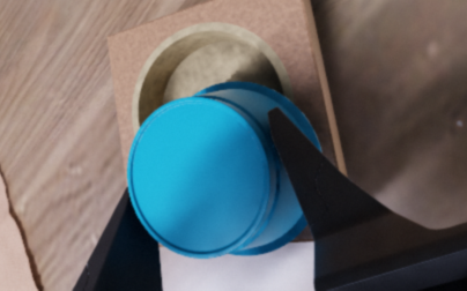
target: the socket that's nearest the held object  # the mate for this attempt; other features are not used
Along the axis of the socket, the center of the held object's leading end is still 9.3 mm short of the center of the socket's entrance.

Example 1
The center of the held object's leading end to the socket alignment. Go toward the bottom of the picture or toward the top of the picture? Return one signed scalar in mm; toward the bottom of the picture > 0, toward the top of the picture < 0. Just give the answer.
-27.6

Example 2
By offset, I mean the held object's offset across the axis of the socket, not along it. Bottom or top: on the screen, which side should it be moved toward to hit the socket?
top

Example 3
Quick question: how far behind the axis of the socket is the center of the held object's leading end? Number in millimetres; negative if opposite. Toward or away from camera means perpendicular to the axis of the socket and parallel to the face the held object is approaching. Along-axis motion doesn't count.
-16.3

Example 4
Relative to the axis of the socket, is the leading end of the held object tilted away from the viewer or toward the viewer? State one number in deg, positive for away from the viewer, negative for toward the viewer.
-1

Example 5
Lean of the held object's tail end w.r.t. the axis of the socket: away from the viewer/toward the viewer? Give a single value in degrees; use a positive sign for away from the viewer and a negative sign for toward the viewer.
1

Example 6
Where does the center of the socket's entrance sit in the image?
(204, 109)

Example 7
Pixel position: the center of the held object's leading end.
(234, 166)

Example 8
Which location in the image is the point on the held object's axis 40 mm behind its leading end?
(194, 175)

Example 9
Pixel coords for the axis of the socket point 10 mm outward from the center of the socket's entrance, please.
(195, 108)

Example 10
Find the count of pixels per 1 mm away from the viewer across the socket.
1.9

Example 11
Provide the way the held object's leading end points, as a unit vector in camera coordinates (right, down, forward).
[0.47, 0.07, 0.88]

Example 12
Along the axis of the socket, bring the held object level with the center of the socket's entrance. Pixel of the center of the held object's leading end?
(241, 164)

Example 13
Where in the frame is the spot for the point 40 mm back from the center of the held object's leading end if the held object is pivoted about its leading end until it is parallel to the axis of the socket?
(196, 178)
